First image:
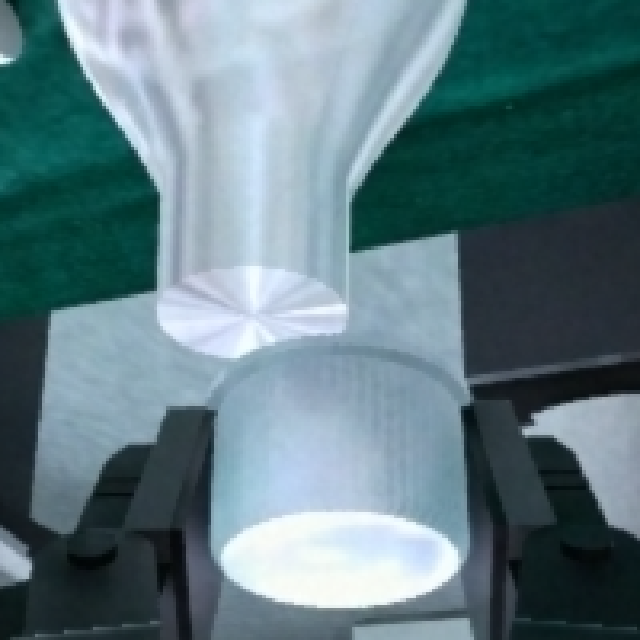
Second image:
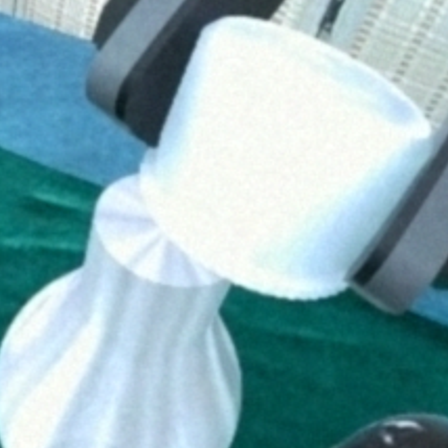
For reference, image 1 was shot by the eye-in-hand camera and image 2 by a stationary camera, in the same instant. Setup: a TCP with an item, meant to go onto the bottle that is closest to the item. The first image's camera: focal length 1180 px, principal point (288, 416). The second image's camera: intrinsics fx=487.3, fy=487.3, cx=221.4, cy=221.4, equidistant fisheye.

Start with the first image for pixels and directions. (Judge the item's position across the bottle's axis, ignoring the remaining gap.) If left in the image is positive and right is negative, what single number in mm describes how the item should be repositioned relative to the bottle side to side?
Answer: +11.6 mm
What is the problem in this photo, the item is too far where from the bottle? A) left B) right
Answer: B
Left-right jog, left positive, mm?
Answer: 11.6 mm
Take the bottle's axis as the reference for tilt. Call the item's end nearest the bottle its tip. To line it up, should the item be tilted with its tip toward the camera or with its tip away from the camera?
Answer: Tilt it 7° with its tip toward the camera.
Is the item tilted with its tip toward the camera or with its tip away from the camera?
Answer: It's tilted 7° with its tip away from the camera.
